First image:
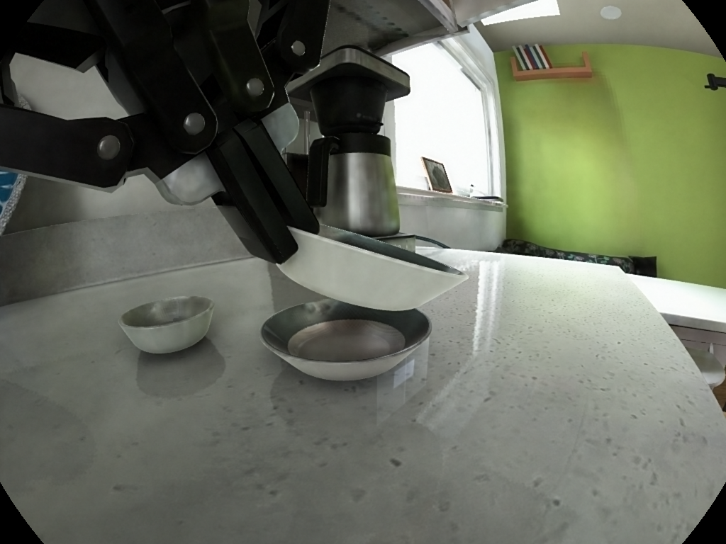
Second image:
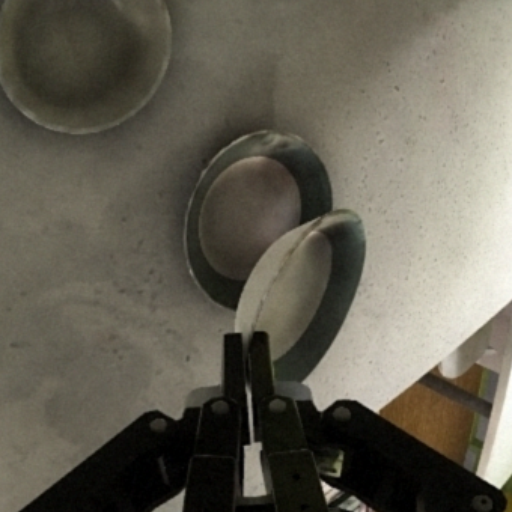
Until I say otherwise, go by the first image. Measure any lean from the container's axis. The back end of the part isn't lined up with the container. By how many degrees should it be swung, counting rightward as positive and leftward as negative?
-18°
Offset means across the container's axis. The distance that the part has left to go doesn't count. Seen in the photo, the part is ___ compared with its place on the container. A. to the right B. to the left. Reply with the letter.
A
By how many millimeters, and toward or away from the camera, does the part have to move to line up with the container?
27 mm away from the camera.
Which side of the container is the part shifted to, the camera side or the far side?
The camera side, 27 mm.
